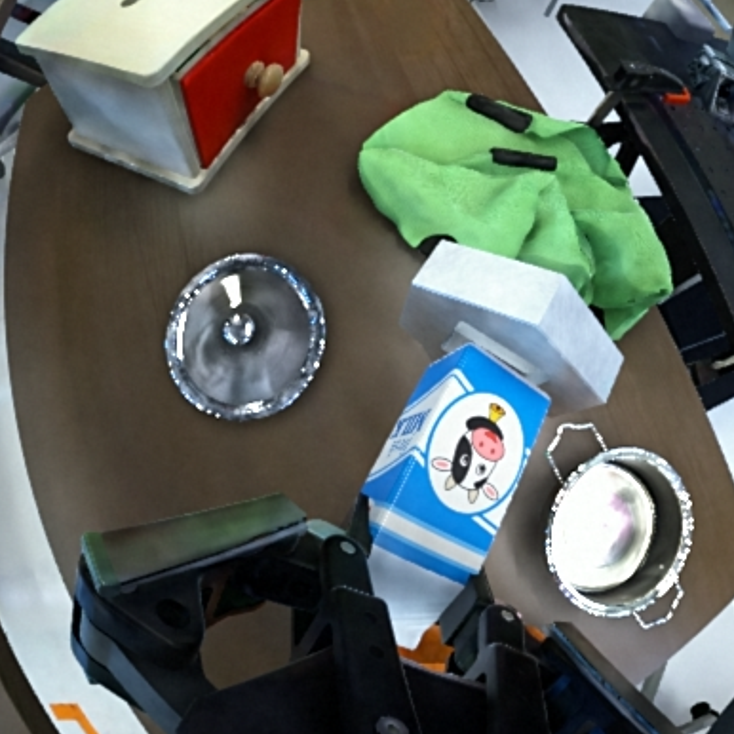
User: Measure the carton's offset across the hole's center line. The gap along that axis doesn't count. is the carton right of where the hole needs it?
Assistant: yes

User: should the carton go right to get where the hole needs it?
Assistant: no

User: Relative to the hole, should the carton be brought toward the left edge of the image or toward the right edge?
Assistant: It should be brought toward the left edge.

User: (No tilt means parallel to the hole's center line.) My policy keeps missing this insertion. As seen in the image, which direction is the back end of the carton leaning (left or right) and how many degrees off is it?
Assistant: Right, 2.3 degrees

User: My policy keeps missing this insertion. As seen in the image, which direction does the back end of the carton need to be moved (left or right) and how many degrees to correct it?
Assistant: Left, 2.3 degrees

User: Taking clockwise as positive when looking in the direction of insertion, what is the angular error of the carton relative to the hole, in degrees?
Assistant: 10.8°

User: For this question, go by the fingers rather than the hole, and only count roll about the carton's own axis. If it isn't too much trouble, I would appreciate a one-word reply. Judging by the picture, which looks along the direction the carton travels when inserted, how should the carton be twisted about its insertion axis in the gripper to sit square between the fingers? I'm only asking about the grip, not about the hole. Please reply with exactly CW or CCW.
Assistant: CCW

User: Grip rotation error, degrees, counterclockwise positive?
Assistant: -7.1°

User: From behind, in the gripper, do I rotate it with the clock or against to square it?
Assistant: against

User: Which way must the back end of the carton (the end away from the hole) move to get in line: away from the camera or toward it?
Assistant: Away from the camera

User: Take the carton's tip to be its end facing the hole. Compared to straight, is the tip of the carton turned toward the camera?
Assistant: No

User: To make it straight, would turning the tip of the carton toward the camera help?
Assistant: Yes
